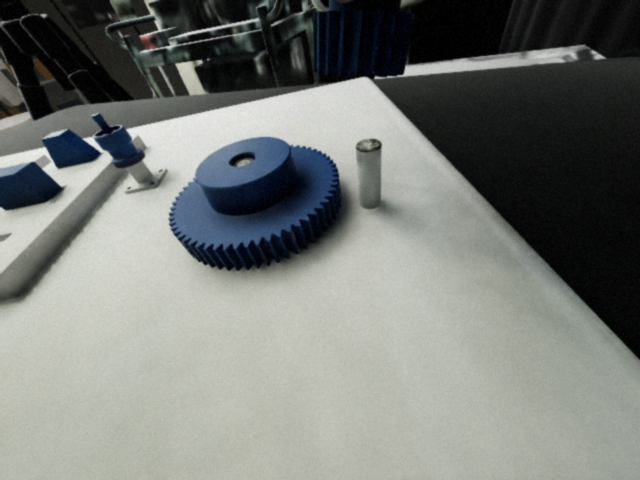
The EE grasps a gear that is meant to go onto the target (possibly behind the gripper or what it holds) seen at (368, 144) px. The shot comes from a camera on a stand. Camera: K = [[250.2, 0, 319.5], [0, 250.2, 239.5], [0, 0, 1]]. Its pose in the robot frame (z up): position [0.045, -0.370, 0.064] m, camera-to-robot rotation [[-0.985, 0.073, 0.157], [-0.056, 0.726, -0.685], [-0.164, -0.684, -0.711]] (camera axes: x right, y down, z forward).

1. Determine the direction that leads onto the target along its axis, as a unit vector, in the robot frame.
[0.00, 0.00, -1.00]
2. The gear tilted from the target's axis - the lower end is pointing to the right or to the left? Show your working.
Lower end at [358, 71]
10 mm back along its center line: [363, 16]
If it were straight, that would be at [355, 17]
The difference has a component of 7.8 px to the right
At about 4.76 px/mm, that's 7.8 / 4.76 = 1.6 mm
Its upper end leans asin(1.6 / 10) = 9° that way, so its lower end points to the left
Final answer: left
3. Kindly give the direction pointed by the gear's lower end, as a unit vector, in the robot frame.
[0.17, 0.13, -0.98]
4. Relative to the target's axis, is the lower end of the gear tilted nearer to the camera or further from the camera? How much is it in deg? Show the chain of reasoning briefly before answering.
If it were straight, the gear would be seen about 77° from end-on
It's seen about 85° from end-on
Its upper end leans 85 - 77 = 8° further from the camera, so its lower end points nearer to the camera
Final answer: nearer, 8°
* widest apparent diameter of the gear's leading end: 90 px
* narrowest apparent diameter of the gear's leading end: 10 px
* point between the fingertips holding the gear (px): [362, 7]
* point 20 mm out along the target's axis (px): [366, 64]
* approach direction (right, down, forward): [0.16, 0.68, 0.71]
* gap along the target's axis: 18.9 mm
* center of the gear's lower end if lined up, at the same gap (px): [366, 69]
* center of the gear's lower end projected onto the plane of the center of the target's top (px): [361, 145]
